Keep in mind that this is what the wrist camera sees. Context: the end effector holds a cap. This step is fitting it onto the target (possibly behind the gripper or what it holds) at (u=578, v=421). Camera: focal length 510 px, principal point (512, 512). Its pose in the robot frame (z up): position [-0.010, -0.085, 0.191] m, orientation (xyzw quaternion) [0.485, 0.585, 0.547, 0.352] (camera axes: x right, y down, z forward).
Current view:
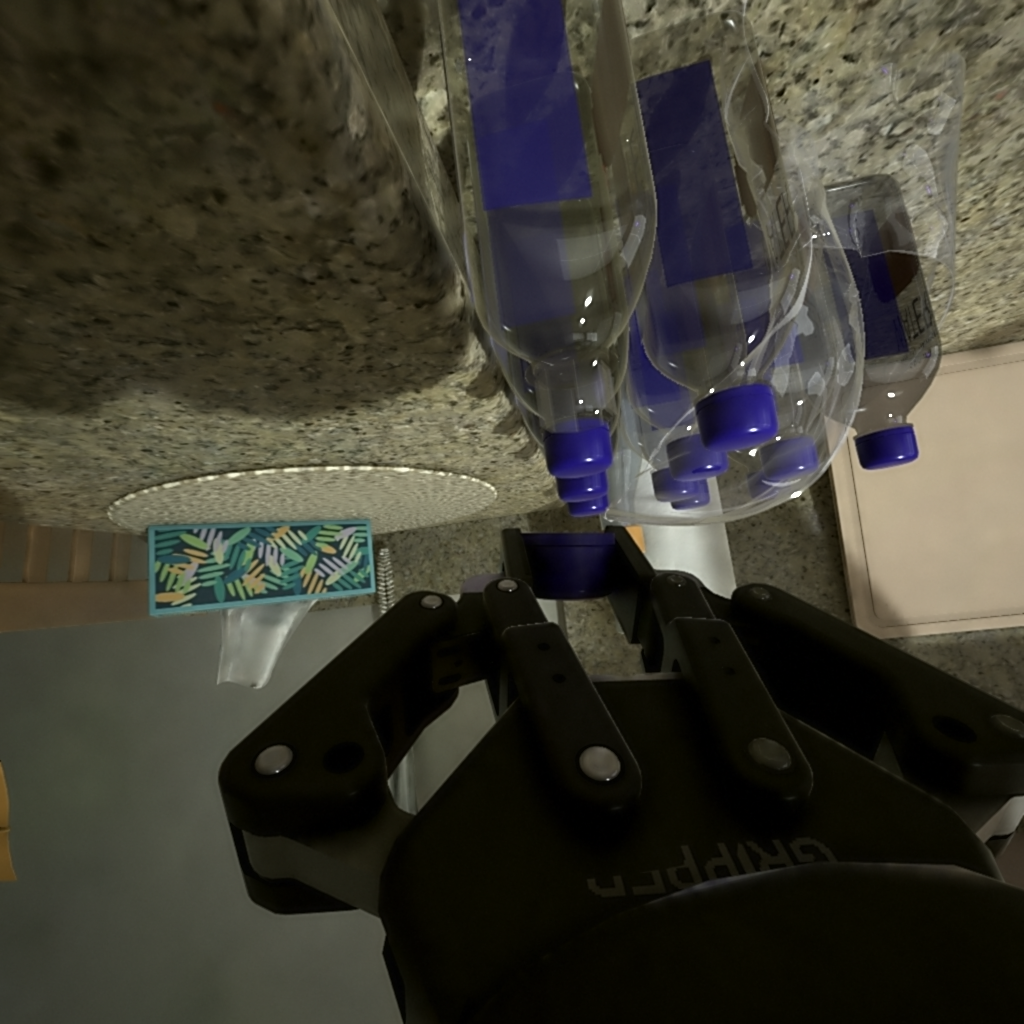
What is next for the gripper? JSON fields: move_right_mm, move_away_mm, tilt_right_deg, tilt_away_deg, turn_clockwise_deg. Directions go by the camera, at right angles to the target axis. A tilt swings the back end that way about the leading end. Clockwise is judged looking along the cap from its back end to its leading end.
{"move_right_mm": 9.1, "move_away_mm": 2.6, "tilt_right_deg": 7, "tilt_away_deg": -5, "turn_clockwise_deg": 0}
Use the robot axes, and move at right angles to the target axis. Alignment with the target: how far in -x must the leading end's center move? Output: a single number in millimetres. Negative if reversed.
1.5
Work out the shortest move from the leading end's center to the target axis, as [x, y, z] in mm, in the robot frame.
[-1.5, 9.3, 0.0]
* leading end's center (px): (566, 532)
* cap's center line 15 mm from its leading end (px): (566, 580)
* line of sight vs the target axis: 72°
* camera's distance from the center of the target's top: 17.4 cm
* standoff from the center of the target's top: 36.9 mm
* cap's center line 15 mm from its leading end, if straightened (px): (572, 579)
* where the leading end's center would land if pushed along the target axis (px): (551, 423)
